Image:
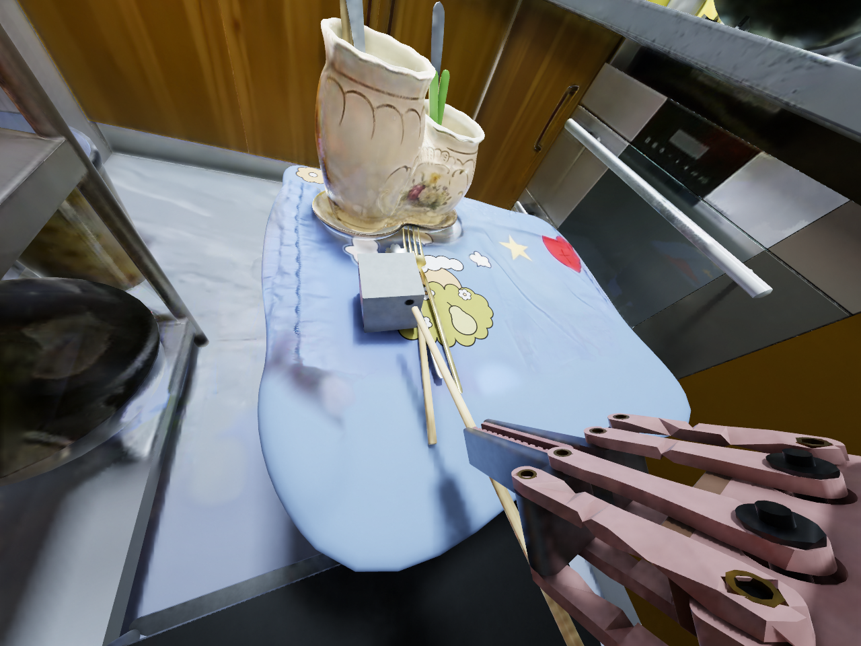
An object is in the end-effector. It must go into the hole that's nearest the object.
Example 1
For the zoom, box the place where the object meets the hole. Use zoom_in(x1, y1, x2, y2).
zoom_in(380, 270, 480, 370)
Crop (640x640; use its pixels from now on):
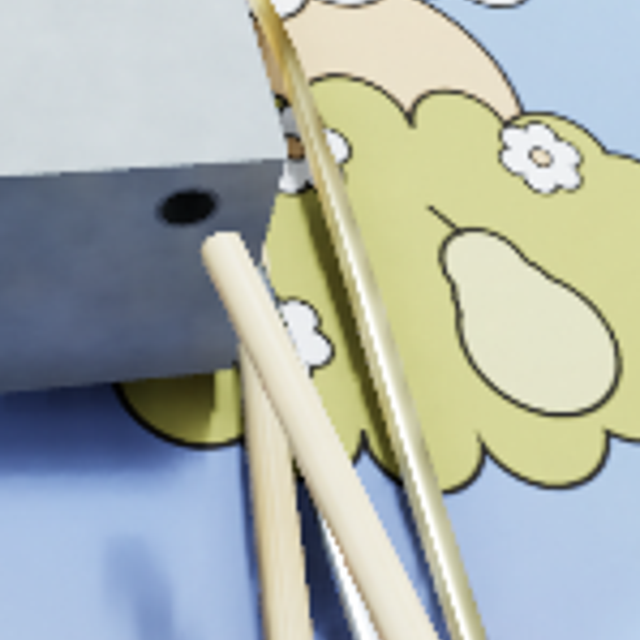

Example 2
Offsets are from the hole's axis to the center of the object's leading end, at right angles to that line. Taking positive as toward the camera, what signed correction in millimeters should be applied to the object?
-5 mm

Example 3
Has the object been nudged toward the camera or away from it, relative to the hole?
Toward it

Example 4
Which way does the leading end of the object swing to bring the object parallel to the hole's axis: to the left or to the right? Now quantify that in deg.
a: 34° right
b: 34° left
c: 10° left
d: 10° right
d

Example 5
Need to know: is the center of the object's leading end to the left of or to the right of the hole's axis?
right

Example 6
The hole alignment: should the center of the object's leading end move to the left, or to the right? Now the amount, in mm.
left, 3 mm
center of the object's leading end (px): [218, 242]
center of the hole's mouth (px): [187, 208]
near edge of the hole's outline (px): [183, 191]
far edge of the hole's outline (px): [191, 223]
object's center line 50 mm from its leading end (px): [382, 586]
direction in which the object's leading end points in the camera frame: [-0.39, -0.78, 0.48]
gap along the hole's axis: 10 mm
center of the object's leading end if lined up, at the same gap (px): [202, 271]
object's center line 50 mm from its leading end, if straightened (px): [308, 608]
